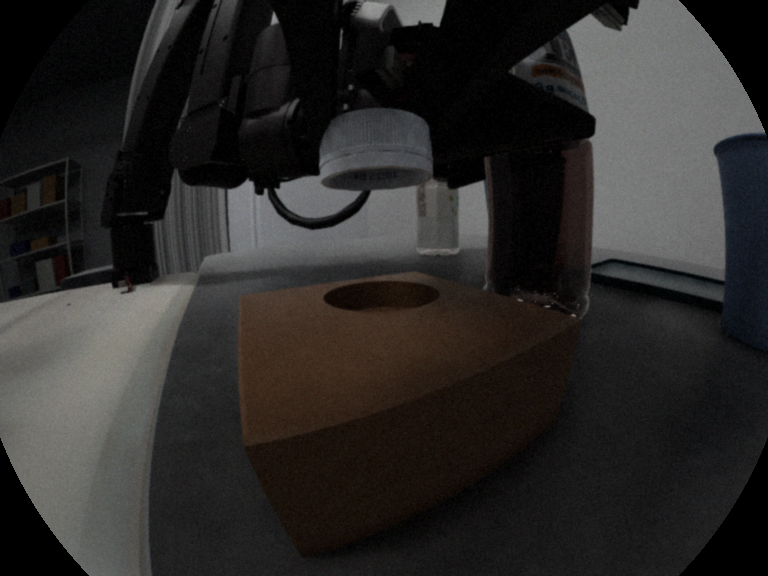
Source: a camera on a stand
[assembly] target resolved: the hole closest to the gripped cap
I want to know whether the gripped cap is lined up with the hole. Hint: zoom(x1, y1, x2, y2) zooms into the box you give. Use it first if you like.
zoom(230, 150, 500, 420)
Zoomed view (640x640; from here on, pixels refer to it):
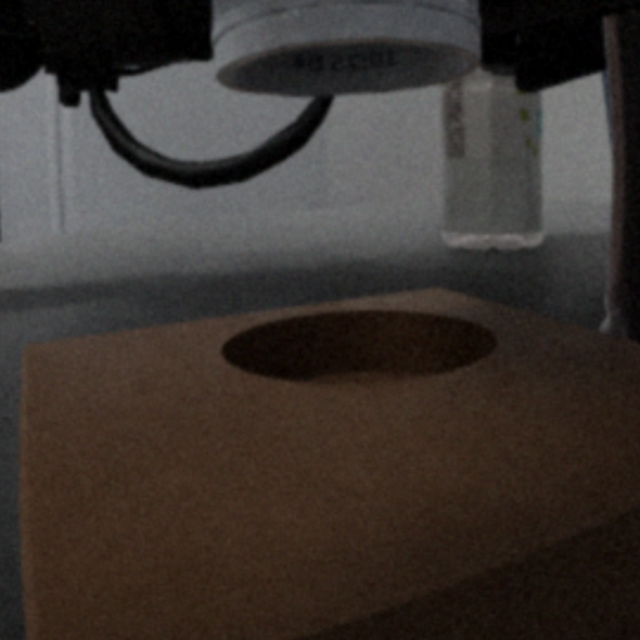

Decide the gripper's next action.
Swing the gripped cap's top 4 deg to the near side, pivoting on its leading end. Then slide it straight in.
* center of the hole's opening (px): (359, 339)
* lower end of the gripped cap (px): (348, 73)
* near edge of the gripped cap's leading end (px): (347, 40)
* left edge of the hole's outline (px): (223, 344)
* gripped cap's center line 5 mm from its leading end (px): (346, 31)
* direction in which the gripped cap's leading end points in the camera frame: [0.06, 0.98, 0.17]

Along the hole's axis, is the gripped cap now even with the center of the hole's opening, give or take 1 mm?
no
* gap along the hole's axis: 31.1 mm
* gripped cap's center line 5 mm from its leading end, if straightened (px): (347, 30)
